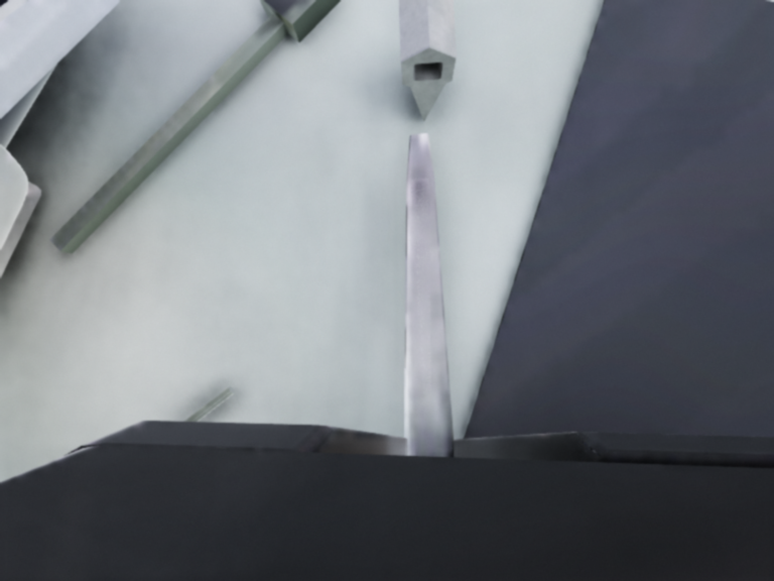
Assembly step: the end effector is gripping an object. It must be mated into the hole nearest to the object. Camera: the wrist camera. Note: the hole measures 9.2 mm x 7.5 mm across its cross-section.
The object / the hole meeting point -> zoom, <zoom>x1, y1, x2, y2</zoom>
<zoom>310, 20, 540, 250</zoom>
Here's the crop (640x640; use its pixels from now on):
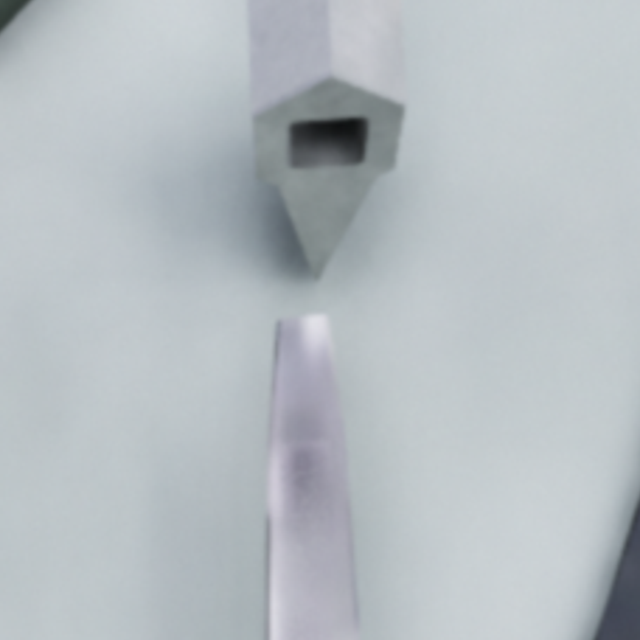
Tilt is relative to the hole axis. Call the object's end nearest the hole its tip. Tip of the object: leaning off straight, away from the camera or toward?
Away
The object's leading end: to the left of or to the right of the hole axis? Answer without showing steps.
Left
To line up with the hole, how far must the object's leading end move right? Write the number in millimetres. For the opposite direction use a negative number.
3.6
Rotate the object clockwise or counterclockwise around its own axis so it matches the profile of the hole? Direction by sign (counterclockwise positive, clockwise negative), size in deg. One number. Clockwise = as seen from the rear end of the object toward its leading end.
-4
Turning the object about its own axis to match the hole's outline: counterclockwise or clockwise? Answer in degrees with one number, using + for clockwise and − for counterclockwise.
4
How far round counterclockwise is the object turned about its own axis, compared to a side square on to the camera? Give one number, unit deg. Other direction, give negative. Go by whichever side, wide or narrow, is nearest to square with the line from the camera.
1
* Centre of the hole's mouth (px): (326, 143)
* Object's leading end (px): (303, 329)
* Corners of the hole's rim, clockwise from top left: (287, 122), (369, 116), (363, 164), (286, 169)
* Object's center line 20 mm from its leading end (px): (308, 489)
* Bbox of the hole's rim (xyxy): [286, 116, 369, 169]
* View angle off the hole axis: 51°
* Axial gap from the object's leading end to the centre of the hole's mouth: 22.8 mm
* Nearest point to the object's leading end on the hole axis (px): (334, 326)
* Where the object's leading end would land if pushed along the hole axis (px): (295, 147)
